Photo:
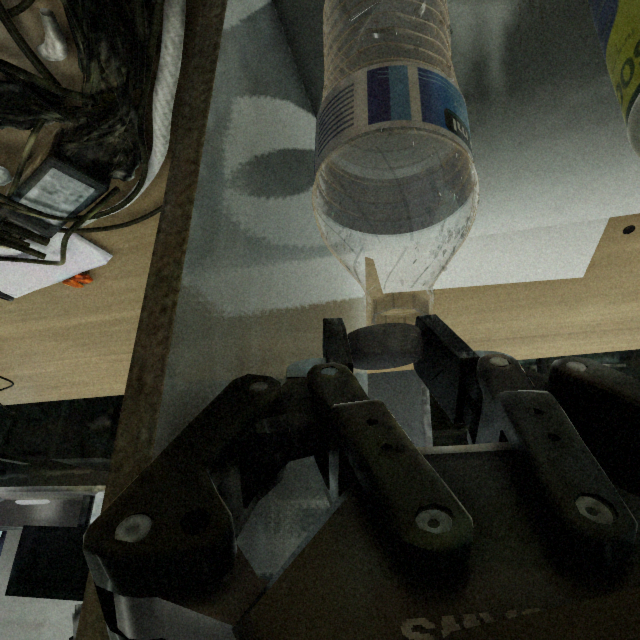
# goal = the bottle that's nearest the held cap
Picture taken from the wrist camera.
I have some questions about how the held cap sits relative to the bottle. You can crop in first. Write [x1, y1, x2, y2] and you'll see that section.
[290, 260, 460, 430]
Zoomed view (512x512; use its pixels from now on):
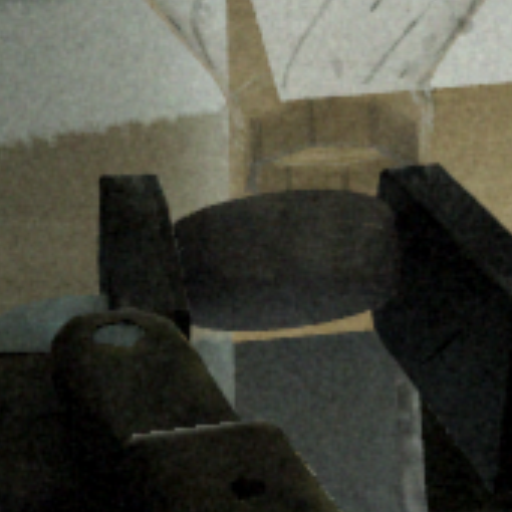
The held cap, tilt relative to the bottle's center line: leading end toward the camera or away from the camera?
Toward
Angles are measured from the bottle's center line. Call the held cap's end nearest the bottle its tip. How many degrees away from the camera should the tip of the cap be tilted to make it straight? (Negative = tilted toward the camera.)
7°
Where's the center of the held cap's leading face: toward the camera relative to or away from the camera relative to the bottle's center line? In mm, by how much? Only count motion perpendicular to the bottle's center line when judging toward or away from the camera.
Toward, 5.5 mm
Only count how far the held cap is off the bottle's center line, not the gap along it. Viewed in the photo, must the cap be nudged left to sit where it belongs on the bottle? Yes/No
No
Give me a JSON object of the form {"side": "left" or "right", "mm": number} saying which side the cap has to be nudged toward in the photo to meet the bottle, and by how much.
{"side": "right", "mm": 6.5}
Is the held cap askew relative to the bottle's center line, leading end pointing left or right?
Left
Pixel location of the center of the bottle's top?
[330, 179]
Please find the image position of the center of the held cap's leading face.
[276, 226]
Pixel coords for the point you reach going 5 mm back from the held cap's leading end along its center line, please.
[281, 268]
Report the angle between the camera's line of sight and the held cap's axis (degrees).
74°
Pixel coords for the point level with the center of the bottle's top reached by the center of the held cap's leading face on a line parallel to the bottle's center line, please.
[273, 162]
